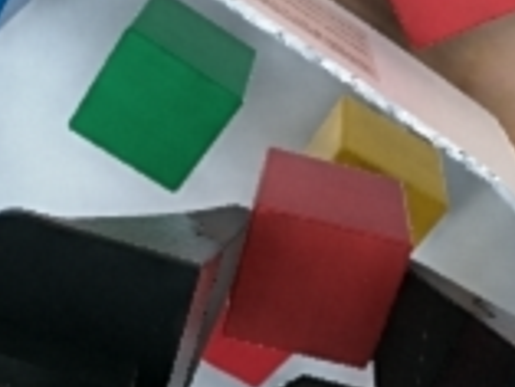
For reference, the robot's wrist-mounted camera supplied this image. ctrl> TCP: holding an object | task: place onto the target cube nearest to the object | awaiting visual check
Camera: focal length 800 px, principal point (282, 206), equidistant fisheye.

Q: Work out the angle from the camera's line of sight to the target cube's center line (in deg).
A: 34 degrees
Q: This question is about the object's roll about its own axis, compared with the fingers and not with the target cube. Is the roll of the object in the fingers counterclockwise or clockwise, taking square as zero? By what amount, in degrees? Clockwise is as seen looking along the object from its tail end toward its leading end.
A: Counterclockwise, 2 degrees
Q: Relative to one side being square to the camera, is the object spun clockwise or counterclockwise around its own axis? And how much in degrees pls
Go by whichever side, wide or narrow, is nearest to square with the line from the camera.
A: Clockwise, 13 degrees
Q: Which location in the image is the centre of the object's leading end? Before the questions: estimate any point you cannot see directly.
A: (318, 221)
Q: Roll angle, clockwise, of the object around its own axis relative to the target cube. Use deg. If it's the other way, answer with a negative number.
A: -16
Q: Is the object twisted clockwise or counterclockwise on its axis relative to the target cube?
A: Counterclockwise
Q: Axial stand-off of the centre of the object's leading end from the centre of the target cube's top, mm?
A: 9.0 mm
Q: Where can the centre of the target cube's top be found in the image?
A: (362, 225)
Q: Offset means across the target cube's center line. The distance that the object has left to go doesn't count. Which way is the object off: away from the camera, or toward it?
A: toward
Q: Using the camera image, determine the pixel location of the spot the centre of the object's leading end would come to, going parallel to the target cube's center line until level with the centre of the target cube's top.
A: (319, 199)
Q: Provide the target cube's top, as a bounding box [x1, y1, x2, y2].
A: [273, 146, 452, 294]
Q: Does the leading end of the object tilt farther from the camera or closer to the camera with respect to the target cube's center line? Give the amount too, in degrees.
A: Farther, 7 degrees
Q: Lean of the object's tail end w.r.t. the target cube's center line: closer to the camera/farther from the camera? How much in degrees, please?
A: Closer, 7 degrees
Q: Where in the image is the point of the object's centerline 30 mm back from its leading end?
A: (314, 294)
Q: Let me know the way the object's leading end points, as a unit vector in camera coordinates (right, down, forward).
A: [0.06, -0.44, 0.90]
